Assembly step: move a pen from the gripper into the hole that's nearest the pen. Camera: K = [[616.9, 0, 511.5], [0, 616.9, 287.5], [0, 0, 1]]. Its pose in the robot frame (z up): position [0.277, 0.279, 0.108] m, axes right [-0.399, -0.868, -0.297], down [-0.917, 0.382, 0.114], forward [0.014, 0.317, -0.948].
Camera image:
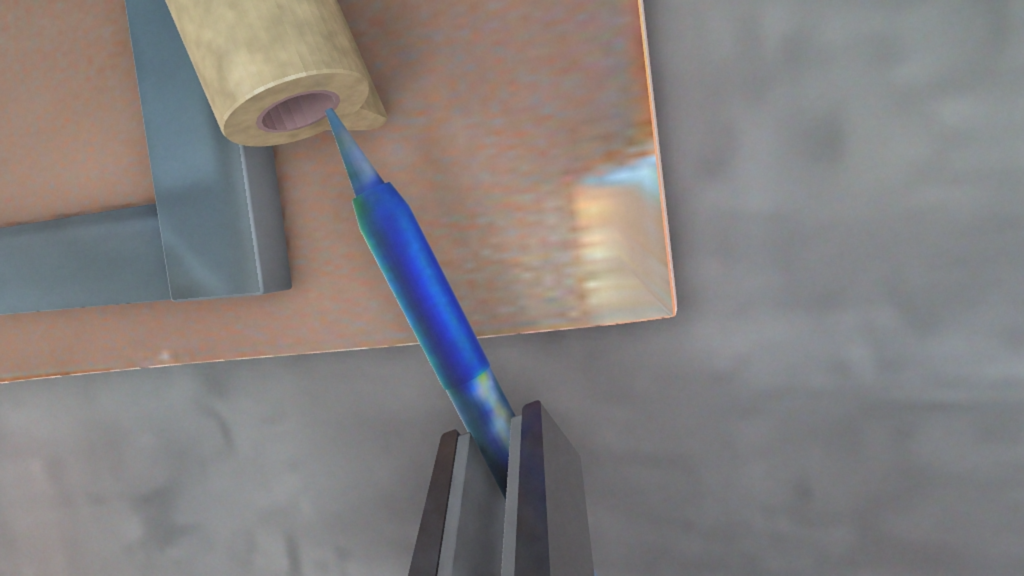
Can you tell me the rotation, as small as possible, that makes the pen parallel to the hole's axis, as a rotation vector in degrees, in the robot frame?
[0, 8, 0]
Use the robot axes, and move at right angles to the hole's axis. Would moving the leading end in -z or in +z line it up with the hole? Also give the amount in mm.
+z, 0.6 mm
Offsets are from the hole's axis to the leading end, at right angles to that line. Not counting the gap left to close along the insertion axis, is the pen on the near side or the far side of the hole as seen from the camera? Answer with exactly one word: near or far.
near
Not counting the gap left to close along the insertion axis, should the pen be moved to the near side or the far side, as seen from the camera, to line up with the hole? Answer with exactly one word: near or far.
far
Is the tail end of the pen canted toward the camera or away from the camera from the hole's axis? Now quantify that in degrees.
away, 7°
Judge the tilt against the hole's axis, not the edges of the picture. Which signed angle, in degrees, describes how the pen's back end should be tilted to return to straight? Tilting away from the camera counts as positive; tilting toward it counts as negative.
-7°
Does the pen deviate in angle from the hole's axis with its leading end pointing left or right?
left
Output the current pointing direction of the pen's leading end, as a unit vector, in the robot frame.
[0.99, 0.01, 0.14]
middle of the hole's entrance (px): [299, 112]
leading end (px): [328, 109]
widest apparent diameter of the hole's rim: 76 px
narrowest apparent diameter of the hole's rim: 30 px
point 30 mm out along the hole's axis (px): [356, 244]
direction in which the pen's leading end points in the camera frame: [-0.44, -0.89, -0.12]
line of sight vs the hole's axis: 68°
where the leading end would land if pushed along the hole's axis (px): [323, 98]
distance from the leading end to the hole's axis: 6.2 mm
